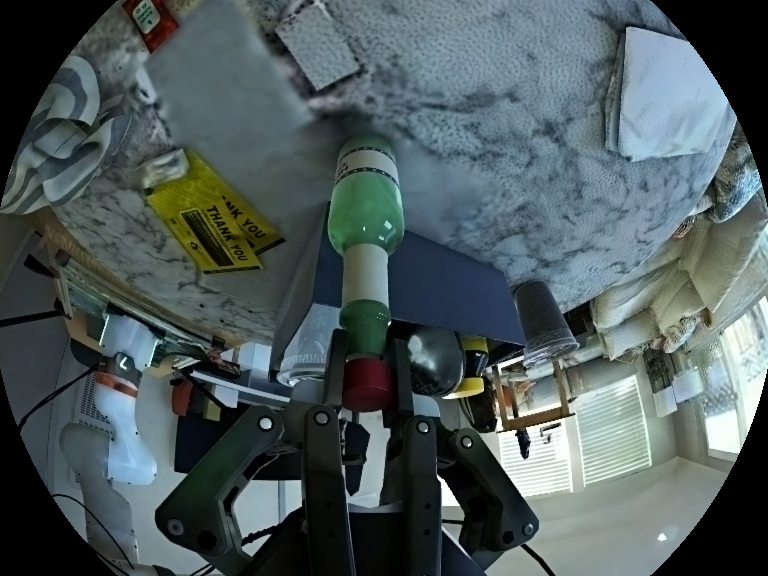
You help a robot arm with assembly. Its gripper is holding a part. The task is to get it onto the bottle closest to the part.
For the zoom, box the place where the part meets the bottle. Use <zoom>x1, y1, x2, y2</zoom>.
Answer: <zoom>340, 340, 440, 440</zoom>
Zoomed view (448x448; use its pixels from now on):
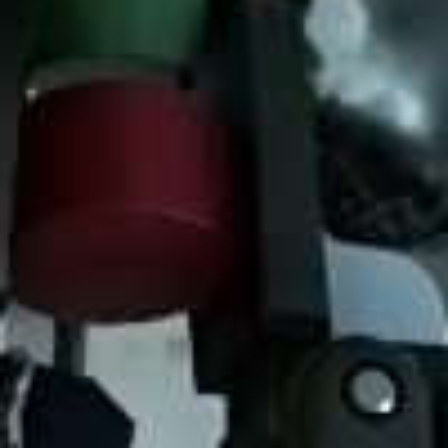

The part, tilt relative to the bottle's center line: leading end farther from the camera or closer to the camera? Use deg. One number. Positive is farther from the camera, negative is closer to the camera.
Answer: 20
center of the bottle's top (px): [112, 82]
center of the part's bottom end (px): [110, 147]
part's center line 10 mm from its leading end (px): [111, 231]
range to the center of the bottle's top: 12.5 cm
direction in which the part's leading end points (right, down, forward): [-0.05, -0.60, 0.80]
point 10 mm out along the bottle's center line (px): [113, 176]
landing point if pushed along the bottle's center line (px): [110, 84]
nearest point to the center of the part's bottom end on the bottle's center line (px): [113, 146]
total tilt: 20°
